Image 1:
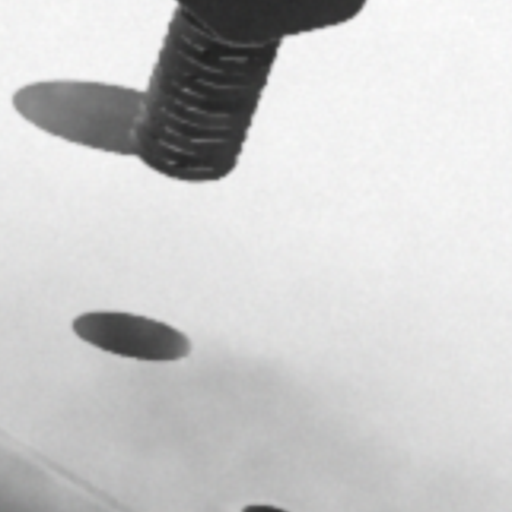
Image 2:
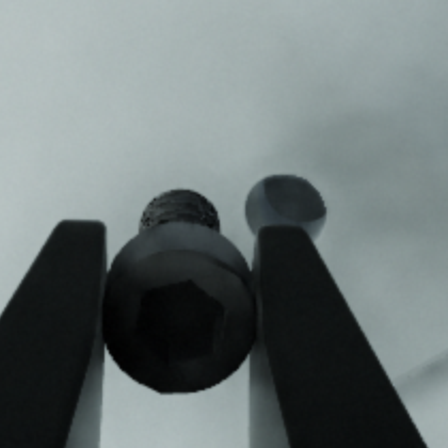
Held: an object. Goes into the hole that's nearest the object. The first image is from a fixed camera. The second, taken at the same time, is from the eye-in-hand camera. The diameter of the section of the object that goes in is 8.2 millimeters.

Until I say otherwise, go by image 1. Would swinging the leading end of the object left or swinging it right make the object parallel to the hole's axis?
Right

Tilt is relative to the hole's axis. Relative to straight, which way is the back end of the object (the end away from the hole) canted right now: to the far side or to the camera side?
Camera side

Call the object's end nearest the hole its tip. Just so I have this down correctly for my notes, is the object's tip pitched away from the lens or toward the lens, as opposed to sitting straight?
Away

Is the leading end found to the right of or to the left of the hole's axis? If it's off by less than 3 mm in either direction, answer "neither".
neither

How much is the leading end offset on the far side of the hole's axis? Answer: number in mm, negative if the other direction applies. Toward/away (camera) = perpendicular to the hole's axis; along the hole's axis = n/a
9.0

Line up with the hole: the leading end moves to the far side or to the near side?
Near side
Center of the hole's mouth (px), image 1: [133, 334]
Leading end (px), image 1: [182, 151]
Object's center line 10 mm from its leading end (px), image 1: [220, 45]
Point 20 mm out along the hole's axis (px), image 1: [187, 84]
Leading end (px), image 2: [179, 226]
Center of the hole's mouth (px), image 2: [285, 213]
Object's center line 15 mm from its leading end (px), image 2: [179, 272]
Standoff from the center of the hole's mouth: 11.8 mm
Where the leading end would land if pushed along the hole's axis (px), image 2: [208, 189]
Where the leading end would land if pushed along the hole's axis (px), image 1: [150, 296]

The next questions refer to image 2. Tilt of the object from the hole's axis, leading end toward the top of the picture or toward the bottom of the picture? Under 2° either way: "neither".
Down

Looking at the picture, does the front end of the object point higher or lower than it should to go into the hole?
lower
